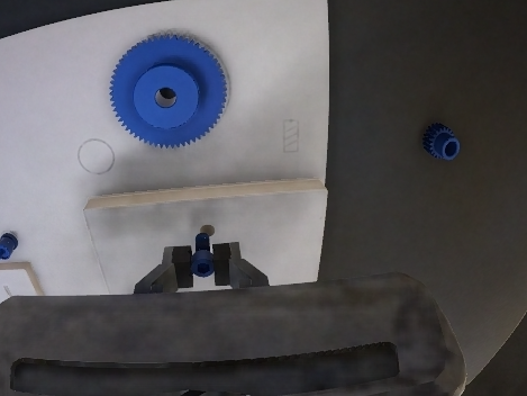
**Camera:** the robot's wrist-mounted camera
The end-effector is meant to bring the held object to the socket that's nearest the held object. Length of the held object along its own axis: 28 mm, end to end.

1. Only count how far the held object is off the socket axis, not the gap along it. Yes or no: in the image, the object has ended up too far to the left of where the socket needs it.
Yes
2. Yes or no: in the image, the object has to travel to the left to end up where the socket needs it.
No
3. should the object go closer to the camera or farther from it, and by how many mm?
farther from the camera, 1.7 mm
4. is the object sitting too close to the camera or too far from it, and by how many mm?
too close to the camera, 1.7 mm
